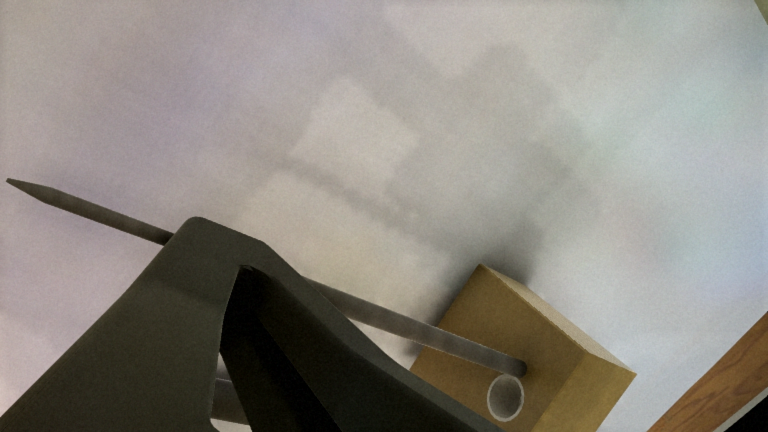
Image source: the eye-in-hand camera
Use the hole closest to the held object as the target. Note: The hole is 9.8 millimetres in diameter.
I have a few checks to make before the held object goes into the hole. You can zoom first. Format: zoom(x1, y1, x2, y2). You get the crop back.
zoom(440, 290, 580, 430)
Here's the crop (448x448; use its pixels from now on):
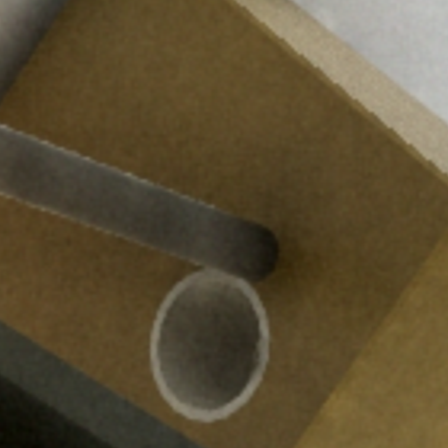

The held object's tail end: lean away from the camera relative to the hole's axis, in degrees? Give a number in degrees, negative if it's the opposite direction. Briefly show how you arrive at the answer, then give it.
If it were straight, the held object would be seen about 39° from end-on
It's seen about 38° from end-on
Its tail end leans 39 - 38 = 1° nearer to the camera, so its leading end points further from the camera
Answer: -1

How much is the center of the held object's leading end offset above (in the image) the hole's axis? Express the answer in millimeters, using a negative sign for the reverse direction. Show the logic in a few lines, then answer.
Leading end at (254, 253), hole at (208, 343)
Gap along the axis ≈ 0.5 mm
Pushed straight in, it lands at (258, 255)
Its miss has a component of 100.6 px toward the top of the picture
Scale that way ≈ 13.39 px/mm
Offset = 100.6 / 13.39 = 7.5 mm
Answer: 7.5

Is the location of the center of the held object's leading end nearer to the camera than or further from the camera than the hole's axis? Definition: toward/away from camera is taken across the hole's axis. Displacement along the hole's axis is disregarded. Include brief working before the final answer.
Leading end at (254, 253), hole at (208, 343)
Gap along the axis ≈ 0.5 mm
Pushed straight in, it lands at (258, 255)
Its miss has a component of 25.4 px nearer to the camera
Scale that way ≈ 10.59 px/mm
Offset = 25.4 / 10.59 = 2.4 mm
Answer: Nearer
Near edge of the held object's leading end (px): (277, 260)
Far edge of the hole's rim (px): (160, 325)
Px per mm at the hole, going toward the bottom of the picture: 13.4
